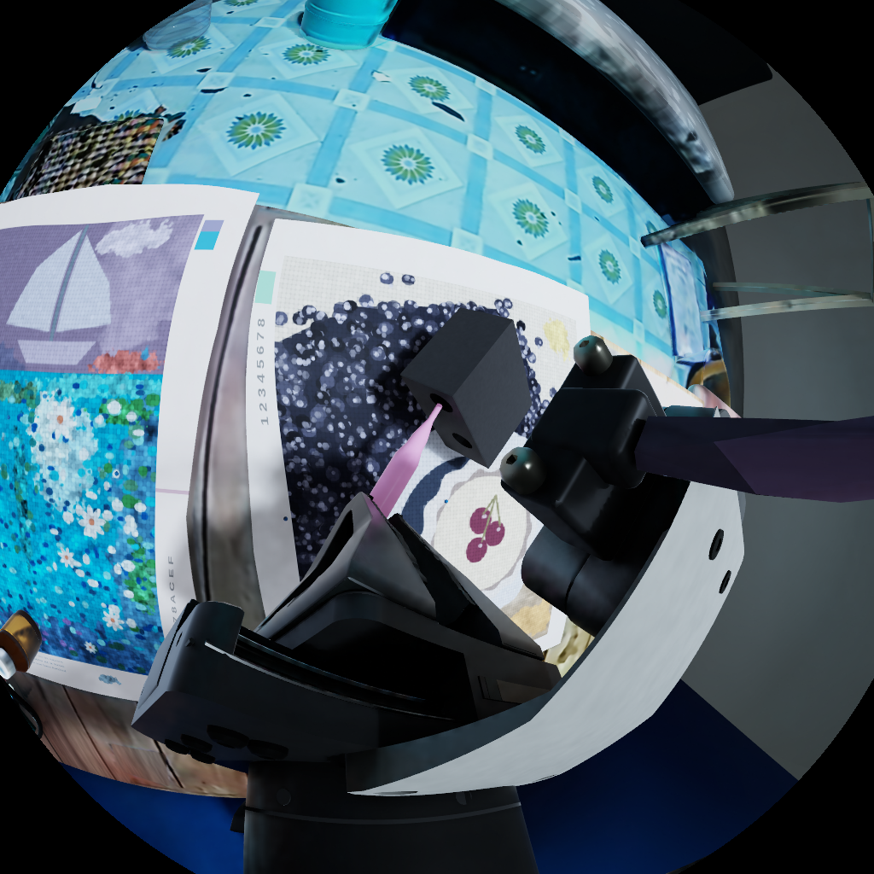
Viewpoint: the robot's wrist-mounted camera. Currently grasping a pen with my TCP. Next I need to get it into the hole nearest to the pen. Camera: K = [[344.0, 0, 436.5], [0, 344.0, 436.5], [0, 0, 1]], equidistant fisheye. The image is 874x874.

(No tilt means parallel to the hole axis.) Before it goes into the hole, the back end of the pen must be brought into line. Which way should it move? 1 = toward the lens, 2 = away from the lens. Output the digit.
2
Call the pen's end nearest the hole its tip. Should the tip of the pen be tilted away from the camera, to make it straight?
No
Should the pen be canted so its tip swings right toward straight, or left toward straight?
Right
